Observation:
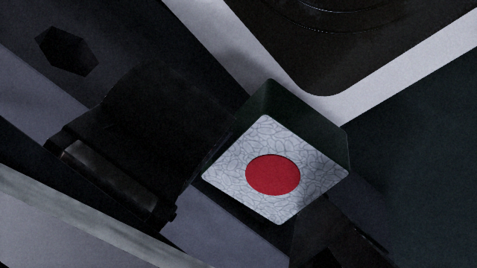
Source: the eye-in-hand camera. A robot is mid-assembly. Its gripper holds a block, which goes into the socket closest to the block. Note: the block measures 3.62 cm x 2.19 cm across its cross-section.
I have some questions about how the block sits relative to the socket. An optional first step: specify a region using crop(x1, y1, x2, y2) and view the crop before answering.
crop(140, 28, 380, 268)
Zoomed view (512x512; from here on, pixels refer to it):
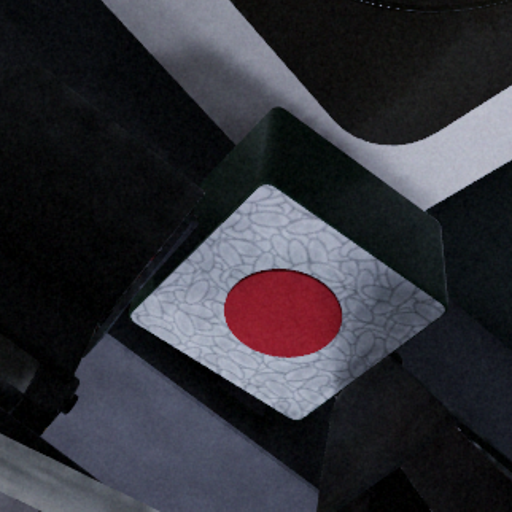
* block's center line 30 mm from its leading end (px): (334, 229)
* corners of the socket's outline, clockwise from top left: (129, 219), (277, 335), (263, 420), (97, 295)
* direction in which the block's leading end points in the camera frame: [-0.59, 0.59, 0.56]

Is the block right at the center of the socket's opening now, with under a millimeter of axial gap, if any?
no
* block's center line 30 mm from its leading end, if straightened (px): (342, 232)
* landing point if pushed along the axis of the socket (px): (203, 343)
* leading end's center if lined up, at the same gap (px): (211, 303)

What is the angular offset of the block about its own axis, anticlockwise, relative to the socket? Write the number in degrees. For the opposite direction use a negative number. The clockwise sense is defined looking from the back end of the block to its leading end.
4

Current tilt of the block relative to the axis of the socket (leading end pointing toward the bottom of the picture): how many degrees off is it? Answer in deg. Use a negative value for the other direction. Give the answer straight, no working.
2

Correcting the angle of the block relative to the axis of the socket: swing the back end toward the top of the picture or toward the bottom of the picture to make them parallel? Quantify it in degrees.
down, 2 deg

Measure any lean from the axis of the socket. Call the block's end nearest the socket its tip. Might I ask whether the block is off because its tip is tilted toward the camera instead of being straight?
No

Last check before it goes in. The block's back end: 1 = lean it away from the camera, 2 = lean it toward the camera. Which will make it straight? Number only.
1

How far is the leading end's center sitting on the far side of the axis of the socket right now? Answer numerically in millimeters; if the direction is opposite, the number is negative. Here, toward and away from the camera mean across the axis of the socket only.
-2.9

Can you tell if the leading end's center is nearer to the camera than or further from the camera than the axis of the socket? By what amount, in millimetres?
nearer, 2.9 mm

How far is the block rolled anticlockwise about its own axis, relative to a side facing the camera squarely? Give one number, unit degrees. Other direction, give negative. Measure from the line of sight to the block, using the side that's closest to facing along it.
26

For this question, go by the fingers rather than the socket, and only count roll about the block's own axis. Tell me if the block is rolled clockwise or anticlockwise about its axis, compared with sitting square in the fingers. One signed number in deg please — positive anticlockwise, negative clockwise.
10
